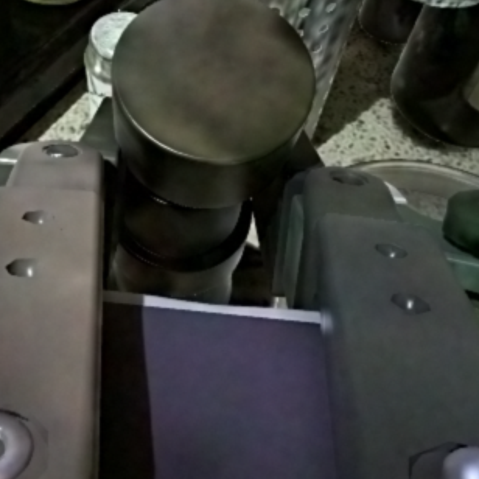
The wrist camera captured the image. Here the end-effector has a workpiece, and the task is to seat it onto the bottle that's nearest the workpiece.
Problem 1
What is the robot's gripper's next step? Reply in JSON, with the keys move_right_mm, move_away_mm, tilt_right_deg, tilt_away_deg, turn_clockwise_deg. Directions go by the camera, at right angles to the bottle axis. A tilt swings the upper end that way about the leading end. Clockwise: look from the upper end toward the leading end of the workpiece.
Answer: {"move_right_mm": -2.2, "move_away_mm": 2.7, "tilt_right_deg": 0, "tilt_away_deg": 11, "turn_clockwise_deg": 0}

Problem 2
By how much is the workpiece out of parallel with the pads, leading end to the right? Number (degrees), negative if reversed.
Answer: 0
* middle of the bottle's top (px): (187, 151)
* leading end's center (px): (203, 127)
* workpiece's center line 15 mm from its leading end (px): (211, 82)
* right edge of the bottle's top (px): (253, 161)
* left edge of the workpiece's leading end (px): (117, 113)
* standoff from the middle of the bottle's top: 11.1 mm
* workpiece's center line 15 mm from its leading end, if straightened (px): (213, 67)
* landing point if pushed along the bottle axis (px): (197, 164)
